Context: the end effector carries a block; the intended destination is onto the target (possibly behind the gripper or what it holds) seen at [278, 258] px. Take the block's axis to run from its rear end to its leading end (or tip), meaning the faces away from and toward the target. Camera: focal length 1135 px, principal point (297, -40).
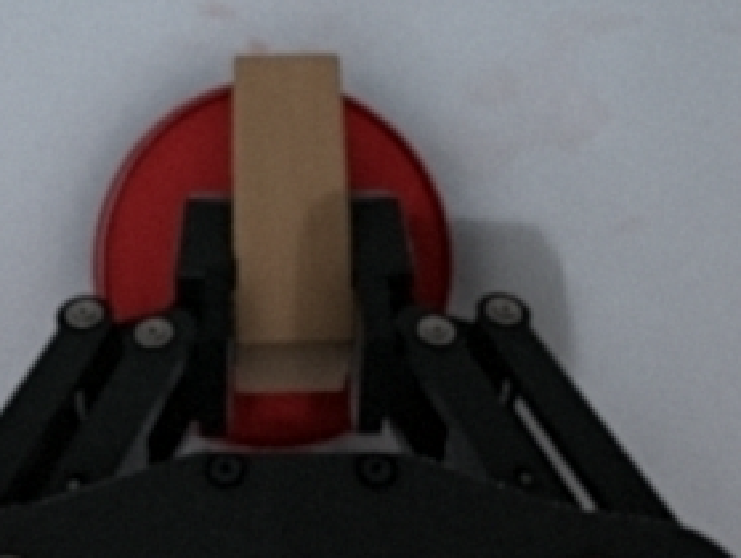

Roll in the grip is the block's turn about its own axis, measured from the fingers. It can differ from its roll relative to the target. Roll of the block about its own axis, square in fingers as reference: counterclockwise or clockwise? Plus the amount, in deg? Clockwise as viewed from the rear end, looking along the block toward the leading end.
counterclockwise, 1.3°
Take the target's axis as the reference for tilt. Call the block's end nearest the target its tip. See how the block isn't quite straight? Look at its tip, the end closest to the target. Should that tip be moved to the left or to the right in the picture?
Left
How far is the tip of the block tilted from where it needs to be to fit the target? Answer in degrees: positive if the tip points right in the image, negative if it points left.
+4.9°
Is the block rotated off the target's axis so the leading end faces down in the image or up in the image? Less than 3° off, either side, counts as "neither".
down
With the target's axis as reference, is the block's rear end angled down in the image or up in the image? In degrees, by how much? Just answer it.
up, 18.5°
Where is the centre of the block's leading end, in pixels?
(285, 253)
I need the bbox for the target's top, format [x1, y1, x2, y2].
[95, 79, 452, 450]
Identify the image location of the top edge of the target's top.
(279, 78)
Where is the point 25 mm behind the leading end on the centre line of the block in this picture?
(289, 197)
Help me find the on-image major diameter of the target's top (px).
373 px
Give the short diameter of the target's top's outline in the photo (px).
356 px
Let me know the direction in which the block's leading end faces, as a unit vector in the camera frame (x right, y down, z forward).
[-0.03, 0.55, 0.83]
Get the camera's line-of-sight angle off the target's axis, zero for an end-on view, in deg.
6.2°
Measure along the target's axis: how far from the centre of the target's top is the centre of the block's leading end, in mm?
Unclear when looking along the axis: probably 0 to 18 mm. A side view would settle it.
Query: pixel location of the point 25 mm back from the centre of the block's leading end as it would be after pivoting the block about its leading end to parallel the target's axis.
(305, 252)
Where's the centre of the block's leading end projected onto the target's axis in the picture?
(284, 257)
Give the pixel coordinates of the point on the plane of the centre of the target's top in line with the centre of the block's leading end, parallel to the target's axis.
(279, 253)
